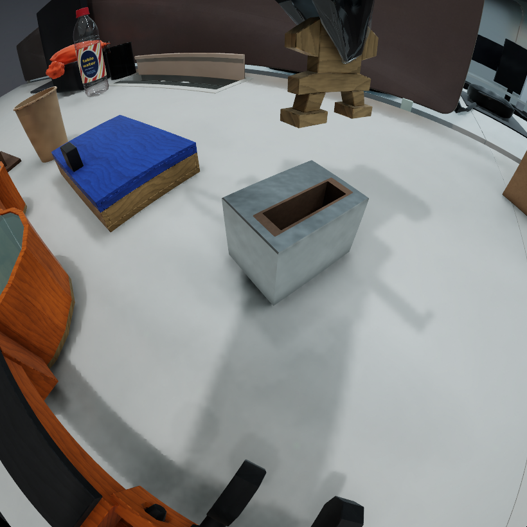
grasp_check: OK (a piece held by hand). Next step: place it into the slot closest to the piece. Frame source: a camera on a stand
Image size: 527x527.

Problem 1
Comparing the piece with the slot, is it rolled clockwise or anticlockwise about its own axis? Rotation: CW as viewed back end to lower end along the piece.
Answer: clockwise

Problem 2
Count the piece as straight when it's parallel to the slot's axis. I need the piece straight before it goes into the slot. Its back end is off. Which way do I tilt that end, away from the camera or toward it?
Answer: Toward the camera.

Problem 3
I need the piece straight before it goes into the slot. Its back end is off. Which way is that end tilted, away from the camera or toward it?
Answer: Away from the camera.

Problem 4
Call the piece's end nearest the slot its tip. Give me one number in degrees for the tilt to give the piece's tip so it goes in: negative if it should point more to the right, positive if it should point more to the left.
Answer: +2°

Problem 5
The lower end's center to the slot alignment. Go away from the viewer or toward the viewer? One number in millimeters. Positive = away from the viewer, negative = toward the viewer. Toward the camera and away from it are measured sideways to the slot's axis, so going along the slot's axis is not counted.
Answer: 4
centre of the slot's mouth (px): (307, 202)
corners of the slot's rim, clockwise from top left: (262, 213), (327, 181), (346, 194), (280, 230)
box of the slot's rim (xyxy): [262, 181, 346, 230]
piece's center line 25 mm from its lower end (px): (336, 60)
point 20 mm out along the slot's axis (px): (312, 172)
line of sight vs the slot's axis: 50 deg
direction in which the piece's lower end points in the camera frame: [-0.01, 0.74, 0.67]
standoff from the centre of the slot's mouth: 52 mm
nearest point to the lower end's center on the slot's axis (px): (320, 112)
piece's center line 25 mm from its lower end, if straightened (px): (338, 60)
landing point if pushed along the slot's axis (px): (314, 208)
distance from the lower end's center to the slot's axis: 6 mm
